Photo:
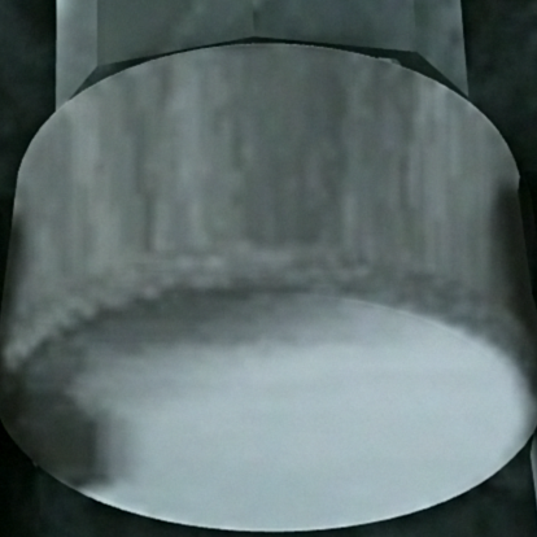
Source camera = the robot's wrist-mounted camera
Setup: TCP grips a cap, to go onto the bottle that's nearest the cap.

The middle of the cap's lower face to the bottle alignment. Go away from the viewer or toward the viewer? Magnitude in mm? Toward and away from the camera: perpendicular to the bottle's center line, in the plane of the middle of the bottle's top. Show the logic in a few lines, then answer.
Leading end at [267, 203], bottle at [260, 106]
Gap along the axis ≈ 5.5 mm
Pushed straight on, it lands at [263, 115]
Its miss has a component of 9.0 px away from the viewer
Scale that way ≈ 4.92 px/mm
Offset = 9.0 / 4.92 = 1.8 mm
Final answer: 1.8 mm toward

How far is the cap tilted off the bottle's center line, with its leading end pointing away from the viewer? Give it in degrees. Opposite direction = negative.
21

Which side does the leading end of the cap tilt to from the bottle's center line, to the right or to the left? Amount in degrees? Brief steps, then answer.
Leading end at [267, 203]
10 mm back along its center line: [267, 352]
If it were straight, that would be at [273, 374]
The difference has a component of 5.4 px to the left
At about 17.84 px/mm, that's 5.4 / 17.84 = 0.3 mm
Its tail end leans asin(0.3 / 10) = 2° that way, so its leading end points to the right
Final answer: 2° right
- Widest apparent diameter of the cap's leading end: 502 px
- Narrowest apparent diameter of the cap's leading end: 291 px
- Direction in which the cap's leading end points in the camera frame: [0.02, -0.76, 0.65]
